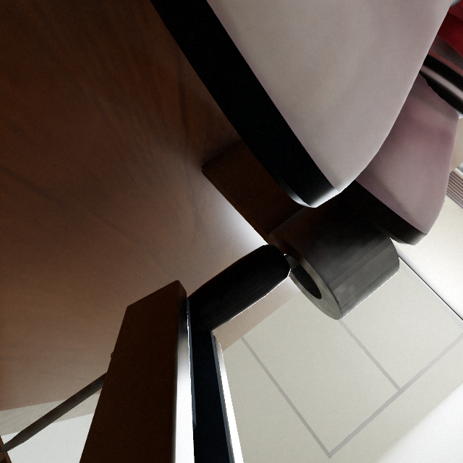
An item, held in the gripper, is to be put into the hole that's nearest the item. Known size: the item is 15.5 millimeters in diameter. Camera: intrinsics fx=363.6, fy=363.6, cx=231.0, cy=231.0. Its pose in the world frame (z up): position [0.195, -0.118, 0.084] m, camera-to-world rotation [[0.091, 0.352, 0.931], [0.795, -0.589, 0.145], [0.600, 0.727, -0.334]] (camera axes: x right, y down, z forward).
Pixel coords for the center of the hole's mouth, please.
(302, 276)
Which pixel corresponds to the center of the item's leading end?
(283, 255)
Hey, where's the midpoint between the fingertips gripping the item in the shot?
(175, 327)
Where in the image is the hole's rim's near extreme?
(308, 273)
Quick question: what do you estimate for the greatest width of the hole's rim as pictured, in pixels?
58
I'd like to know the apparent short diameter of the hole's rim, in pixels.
13
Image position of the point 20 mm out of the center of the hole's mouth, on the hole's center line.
(258, 311)
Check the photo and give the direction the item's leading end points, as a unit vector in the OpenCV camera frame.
[0.82, -0.54, 0.16]
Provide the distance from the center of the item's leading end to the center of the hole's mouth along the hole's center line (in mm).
1.2
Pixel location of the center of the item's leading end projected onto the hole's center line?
(299, 278)
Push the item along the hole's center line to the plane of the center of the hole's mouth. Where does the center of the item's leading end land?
(286, 253)
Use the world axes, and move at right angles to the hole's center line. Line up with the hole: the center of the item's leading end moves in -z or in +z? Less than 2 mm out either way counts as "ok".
+z
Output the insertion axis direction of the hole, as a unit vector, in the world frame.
[0.00, 1.00, 0.00]
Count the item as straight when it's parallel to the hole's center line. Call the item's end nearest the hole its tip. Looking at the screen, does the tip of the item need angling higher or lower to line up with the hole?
Higher
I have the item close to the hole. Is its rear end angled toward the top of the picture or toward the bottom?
Top
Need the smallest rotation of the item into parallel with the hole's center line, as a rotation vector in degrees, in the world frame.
[-2, 0, 2]
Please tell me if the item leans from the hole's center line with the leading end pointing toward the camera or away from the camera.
away
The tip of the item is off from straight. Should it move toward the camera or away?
toward
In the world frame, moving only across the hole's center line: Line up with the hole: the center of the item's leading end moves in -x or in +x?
+x
